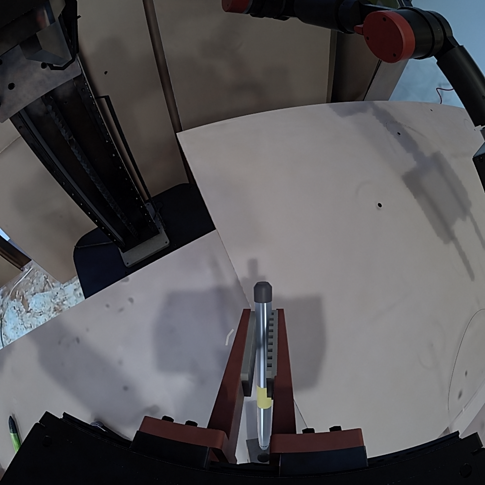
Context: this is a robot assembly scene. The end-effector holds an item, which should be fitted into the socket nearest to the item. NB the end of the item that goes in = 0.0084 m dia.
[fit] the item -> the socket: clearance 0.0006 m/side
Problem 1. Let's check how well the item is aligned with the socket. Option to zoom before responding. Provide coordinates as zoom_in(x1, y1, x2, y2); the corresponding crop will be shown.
zoom_in(210, 385, 310, 485)
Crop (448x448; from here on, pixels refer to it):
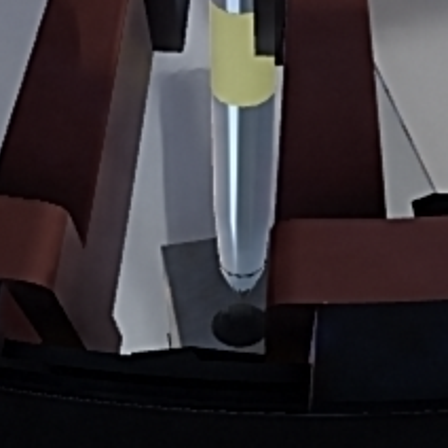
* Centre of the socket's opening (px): [240, 325]
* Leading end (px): [242, 294]
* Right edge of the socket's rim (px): [270, 324]
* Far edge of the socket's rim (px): [240, 303]
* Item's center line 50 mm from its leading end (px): [243, 92]
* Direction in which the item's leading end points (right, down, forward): [0.04, 1.00, 0.08]
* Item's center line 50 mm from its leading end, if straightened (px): [237, 105]
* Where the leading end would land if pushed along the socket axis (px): [242, 325]
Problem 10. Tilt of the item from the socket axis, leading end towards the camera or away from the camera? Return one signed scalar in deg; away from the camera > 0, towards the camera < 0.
-3
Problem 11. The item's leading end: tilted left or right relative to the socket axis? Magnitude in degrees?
Left, 1°
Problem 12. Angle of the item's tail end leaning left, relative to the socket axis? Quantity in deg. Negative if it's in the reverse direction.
-1
